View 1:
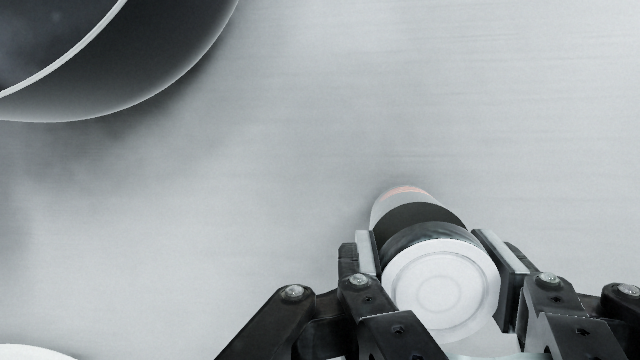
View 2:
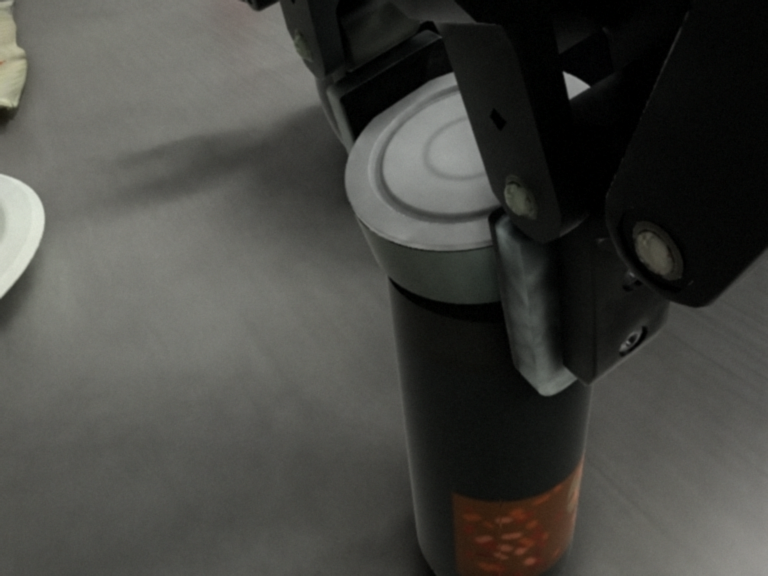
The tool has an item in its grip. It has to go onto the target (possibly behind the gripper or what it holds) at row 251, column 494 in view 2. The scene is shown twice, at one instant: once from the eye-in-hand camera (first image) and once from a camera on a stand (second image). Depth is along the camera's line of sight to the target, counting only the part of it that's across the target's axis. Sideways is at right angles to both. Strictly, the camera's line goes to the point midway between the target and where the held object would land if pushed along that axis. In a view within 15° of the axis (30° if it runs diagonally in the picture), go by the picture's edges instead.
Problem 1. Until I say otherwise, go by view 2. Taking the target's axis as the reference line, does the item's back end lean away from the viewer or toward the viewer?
toward
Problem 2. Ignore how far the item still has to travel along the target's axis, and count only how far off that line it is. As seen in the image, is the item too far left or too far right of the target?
Too far left
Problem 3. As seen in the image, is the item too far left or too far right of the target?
Too far left
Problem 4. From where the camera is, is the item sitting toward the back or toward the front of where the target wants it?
front
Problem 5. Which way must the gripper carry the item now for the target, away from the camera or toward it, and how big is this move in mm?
Away from the camera, 4 mm.
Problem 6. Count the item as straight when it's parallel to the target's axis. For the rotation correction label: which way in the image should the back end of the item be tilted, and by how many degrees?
Right, 9.5°
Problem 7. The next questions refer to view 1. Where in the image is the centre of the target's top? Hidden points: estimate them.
(419, 253)
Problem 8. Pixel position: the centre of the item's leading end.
(430, 272)
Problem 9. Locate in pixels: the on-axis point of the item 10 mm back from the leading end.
(436, 289)
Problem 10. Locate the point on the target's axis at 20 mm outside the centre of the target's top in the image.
(425, 268)
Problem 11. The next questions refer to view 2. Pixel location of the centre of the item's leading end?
(485, 205)
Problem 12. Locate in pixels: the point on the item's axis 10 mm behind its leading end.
(473, 159)
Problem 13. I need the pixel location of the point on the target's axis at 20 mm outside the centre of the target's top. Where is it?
(494, 149)
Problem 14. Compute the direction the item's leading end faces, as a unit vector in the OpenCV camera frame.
[0.29, 0.60, 0.74]
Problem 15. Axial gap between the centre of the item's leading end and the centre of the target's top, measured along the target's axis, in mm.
12 mm
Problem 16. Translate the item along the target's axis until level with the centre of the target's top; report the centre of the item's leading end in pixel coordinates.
(485, 265)
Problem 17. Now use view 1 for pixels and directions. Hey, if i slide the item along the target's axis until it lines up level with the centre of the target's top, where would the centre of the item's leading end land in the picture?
(426, 263)
